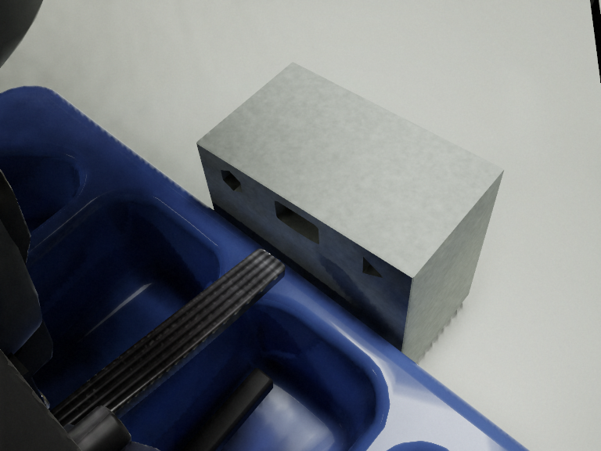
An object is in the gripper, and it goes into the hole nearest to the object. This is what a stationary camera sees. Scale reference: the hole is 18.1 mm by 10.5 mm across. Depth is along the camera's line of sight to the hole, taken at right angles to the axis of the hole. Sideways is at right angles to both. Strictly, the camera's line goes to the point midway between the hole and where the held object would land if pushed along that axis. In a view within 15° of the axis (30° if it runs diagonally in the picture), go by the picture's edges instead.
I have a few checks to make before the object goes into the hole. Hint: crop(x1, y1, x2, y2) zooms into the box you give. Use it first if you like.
crop(160, 170, 410, 420)
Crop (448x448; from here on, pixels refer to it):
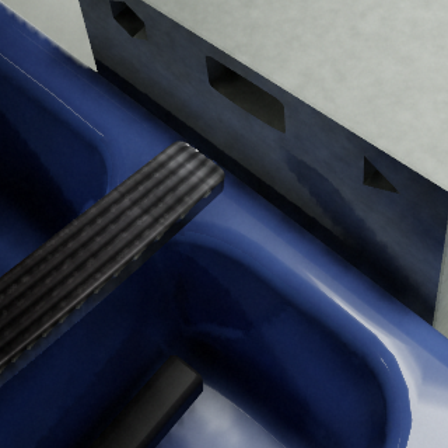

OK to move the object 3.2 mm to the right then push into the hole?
Not yet. That move goes the wrong way. Tilt the object's rear end 5° to the right and 7° further from the camera, pivoting on its leading end. Move the object 3.2 mm to the left. Then slide it straight in.

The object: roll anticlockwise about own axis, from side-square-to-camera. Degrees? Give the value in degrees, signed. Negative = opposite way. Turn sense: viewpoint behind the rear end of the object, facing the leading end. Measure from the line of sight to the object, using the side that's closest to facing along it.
28

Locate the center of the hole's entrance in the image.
(245, 94)

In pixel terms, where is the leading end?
(203, 162)

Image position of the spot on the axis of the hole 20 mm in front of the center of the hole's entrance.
(170, 169)

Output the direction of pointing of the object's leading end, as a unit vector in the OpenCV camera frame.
[0.66, -0.53, 0.53]

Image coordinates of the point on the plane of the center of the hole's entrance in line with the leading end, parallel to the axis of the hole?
(258, 106)

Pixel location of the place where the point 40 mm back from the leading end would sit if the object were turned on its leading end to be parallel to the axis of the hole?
(38, 330)
